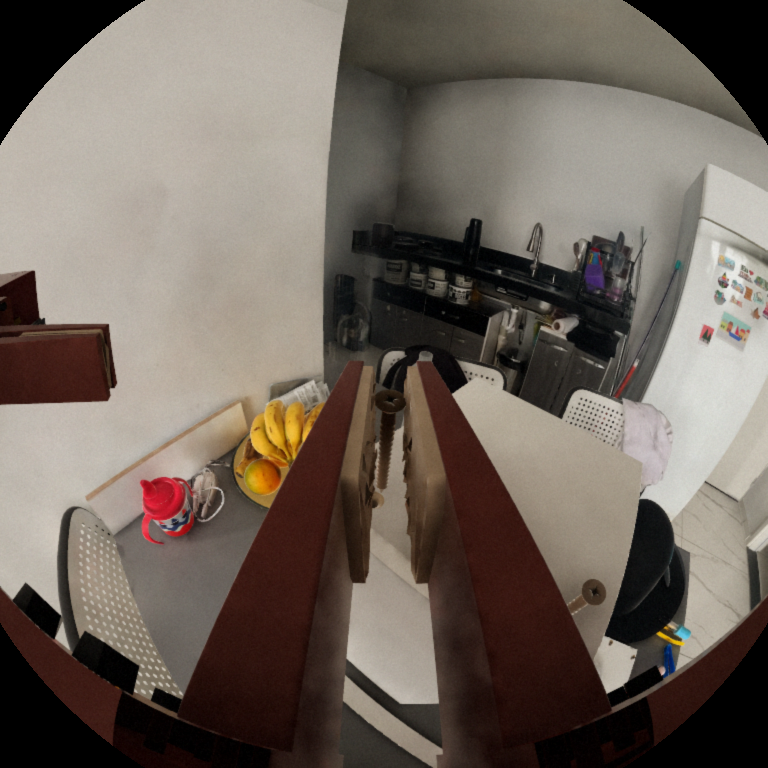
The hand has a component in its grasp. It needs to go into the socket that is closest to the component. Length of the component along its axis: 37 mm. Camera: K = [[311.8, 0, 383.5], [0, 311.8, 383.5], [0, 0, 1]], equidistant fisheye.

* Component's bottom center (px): [380, 493]
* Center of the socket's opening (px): [372, 500]
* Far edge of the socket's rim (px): [373, 492]
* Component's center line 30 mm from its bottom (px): [388, 421]
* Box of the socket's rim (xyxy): [363, 492, 382, 507]
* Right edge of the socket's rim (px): [382, 501]
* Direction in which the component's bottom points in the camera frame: [-0.06, 0.80, 0.60]
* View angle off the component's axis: 33 deg
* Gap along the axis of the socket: 9.9 mm
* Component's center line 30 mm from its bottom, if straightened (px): [390, 414]

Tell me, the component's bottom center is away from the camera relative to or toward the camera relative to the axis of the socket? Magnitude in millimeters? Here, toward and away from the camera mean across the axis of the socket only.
Toward, 4.7 mm

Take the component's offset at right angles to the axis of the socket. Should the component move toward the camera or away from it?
away

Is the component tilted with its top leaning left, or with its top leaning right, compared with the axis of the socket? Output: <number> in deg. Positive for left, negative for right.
1

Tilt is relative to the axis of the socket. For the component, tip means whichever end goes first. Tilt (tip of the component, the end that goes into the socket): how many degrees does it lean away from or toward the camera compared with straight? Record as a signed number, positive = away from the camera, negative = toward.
5°
